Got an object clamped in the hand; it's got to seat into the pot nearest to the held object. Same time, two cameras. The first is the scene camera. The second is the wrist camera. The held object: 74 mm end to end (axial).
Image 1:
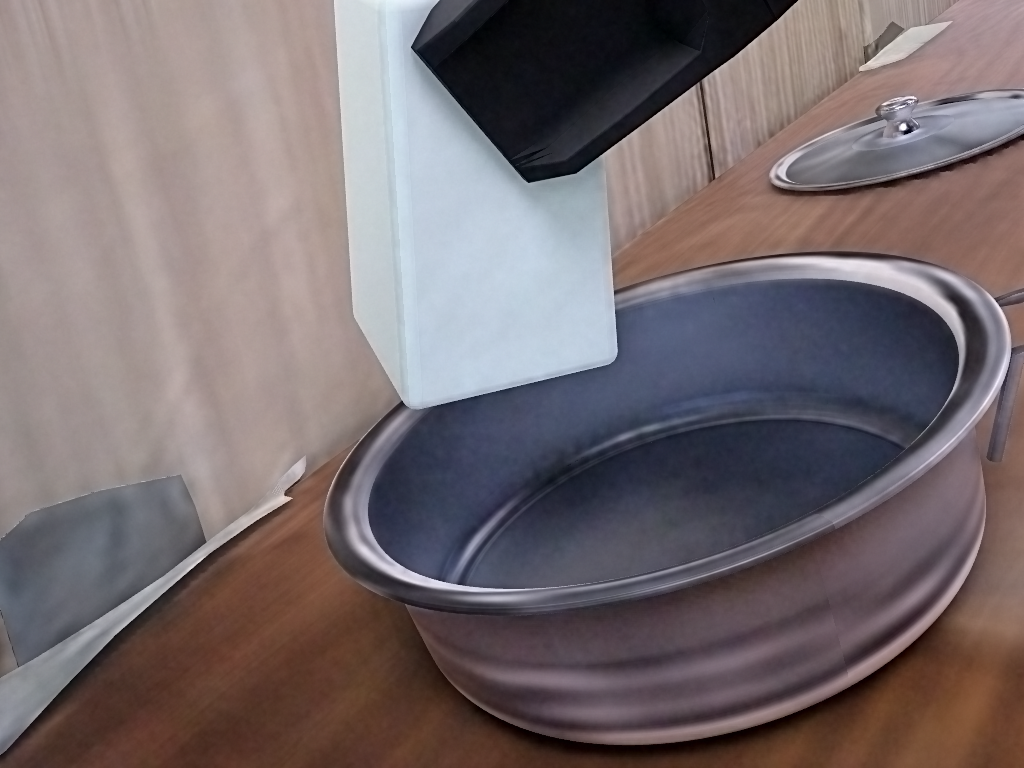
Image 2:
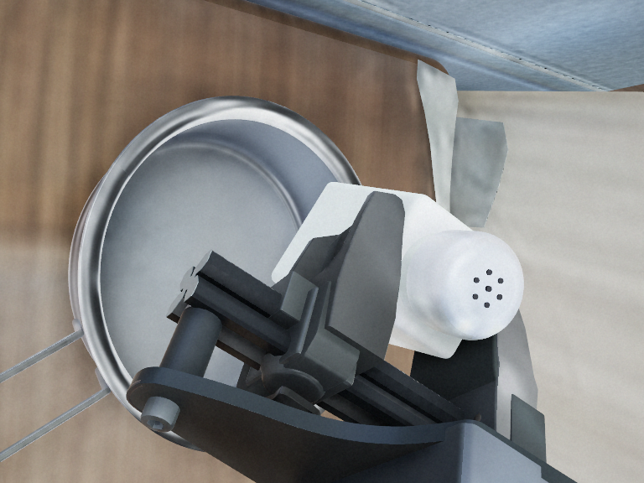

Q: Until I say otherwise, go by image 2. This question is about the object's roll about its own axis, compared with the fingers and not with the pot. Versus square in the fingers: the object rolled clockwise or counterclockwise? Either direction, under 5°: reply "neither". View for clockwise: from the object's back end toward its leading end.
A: neither
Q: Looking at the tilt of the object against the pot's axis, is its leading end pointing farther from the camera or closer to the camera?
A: Farther
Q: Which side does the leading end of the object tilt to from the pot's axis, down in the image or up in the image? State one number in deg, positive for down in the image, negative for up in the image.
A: -5
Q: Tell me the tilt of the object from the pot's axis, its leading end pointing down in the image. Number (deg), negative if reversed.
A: -5
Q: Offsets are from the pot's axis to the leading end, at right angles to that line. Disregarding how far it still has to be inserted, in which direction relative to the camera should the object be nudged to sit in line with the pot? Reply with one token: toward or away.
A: toward
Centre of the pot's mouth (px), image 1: [635, 388]
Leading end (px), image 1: [479, 341]
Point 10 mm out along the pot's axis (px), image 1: [615, 329]
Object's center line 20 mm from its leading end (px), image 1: [472, 224]
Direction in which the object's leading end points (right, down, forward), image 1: [0.04, 0.86, 0.51]
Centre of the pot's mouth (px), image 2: [254, 273]
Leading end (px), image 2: [343, 258]
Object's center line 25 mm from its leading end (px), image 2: [379, 266]
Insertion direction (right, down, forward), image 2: [-0.64, 0.01, 0.77]
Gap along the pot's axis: 11 mm
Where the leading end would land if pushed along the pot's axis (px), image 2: [319, 258]
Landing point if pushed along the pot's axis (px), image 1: [503, 402]
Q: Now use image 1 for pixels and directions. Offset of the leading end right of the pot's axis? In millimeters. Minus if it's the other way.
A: -20
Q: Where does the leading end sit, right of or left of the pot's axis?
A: Left
